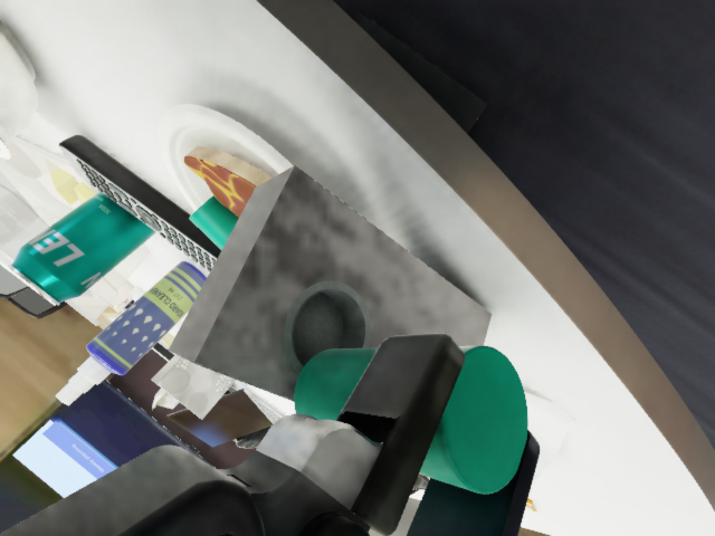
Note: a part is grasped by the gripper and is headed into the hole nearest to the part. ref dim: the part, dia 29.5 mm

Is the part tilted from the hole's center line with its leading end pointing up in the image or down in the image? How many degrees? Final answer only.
6° down
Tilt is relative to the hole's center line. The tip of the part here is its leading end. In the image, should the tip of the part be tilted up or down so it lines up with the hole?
up
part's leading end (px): [333, 394]
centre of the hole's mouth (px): [331, 332]
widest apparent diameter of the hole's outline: 88 px
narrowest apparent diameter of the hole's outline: 73 px
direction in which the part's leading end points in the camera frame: [-0.60, 0.17, 0.78]
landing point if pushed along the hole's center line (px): [318, 389]
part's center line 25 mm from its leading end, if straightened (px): [382, 412]
